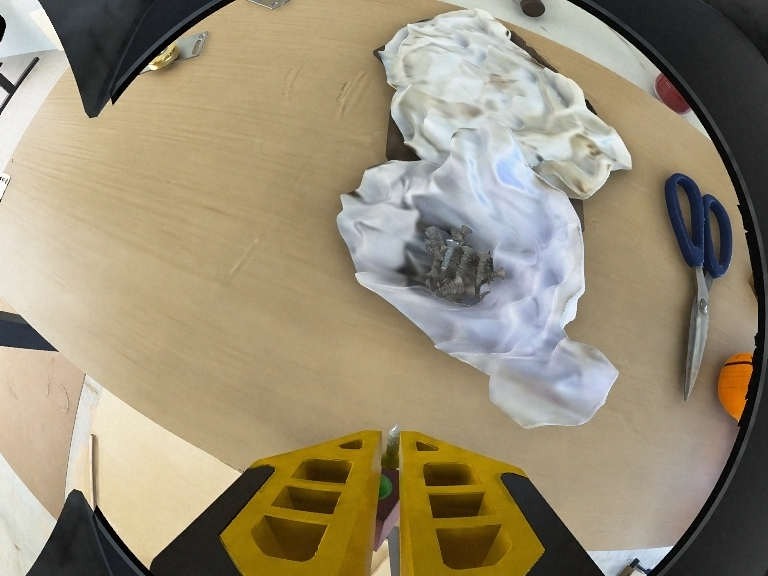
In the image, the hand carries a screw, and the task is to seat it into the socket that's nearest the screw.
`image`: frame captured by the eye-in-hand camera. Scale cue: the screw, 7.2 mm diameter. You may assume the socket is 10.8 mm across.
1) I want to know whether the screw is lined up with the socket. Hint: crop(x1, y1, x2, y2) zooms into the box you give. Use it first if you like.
crop(280, 390, 450, 560)
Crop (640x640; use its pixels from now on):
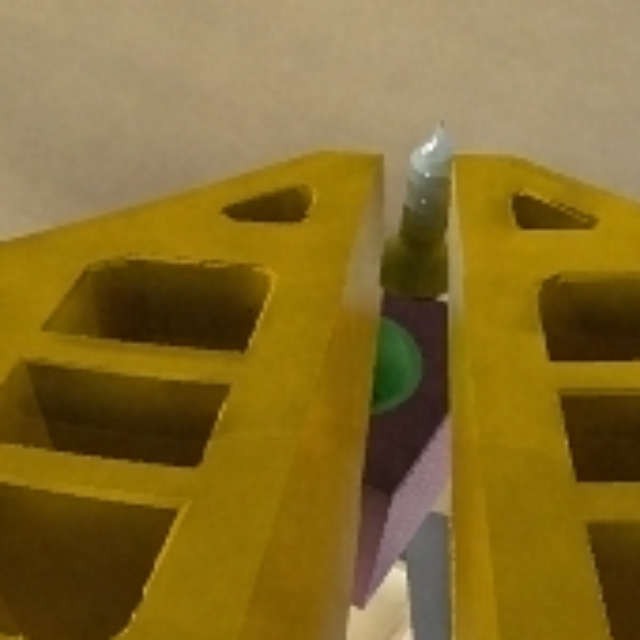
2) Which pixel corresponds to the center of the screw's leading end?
(414, 273)
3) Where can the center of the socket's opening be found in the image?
(350, 359)
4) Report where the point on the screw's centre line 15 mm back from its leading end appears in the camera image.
(439, 135)
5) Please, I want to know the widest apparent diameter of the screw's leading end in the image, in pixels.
92 px
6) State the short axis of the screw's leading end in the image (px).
65 px
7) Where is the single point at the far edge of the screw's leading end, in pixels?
(420, 241)
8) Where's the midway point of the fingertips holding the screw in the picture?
(417, 204)
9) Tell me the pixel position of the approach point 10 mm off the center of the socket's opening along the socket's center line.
(363, 287)
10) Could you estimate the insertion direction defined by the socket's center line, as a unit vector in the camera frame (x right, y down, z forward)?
[-0.13, 0.94, 0.30]
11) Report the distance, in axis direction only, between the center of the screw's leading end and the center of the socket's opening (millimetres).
16.0 mm
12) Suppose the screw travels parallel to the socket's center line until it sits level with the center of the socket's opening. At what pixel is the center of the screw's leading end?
(388, 393)
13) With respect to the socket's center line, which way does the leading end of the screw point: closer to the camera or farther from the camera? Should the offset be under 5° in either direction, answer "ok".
ok
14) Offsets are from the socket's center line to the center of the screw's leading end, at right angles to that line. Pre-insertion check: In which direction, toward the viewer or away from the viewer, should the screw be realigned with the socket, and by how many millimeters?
Away from the viewer, 3.0 mm
